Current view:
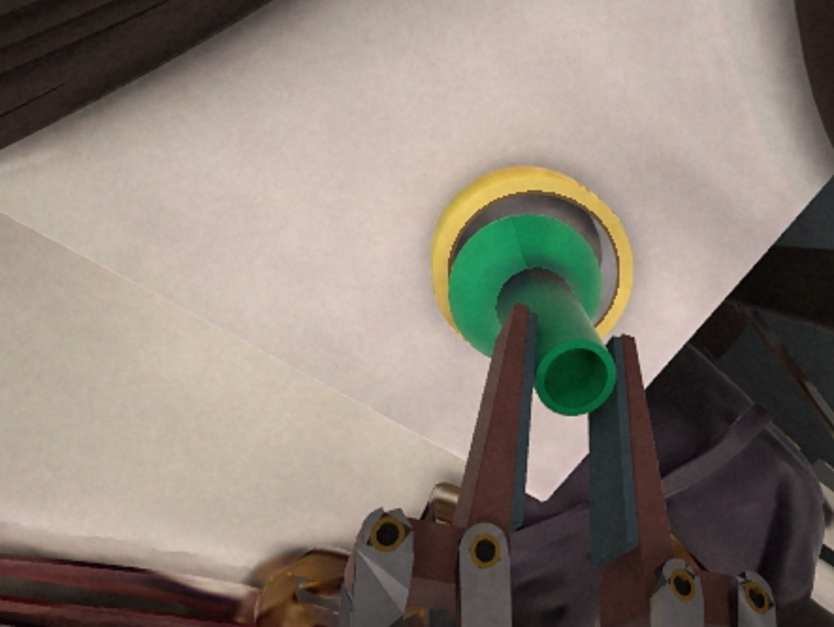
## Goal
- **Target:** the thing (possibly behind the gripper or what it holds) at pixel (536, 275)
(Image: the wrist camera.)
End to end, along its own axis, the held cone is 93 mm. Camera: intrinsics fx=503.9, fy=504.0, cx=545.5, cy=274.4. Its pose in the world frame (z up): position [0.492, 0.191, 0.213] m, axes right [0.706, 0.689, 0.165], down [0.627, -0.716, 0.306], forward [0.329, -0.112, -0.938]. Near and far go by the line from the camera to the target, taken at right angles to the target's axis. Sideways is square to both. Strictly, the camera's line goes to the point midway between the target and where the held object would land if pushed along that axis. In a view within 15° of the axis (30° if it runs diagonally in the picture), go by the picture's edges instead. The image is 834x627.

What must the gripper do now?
Swing the held cone's tail end 2° to the left and 3° further from the camera, pivoting on its leading end. Shift the held cone 7 mm to the right. Then push it straight in.

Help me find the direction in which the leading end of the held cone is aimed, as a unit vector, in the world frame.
[0.03, -0.06, -1.00]

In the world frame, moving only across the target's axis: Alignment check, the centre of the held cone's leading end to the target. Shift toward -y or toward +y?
+y

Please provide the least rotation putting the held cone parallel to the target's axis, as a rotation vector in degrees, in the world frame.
[3, 2, 0]

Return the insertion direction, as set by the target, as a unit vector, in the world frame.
[0.00, 0.00, -1.00]
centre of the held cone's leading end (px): (526, 290)
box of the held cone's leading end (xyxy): [448, 213, 600, 362]
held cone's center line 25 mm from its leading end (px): (535, 307)

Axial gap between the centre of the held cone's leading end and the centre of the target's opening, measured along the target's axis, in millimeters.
Hard to tell at this size: about 0 to 18 mm. A closer look would settle it.
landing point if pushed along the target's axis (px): (523, 283)
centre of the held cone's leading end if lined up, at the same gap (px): (540, 282)
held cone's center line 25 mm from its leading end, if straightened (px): (534, 311)
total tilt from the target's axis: 4°
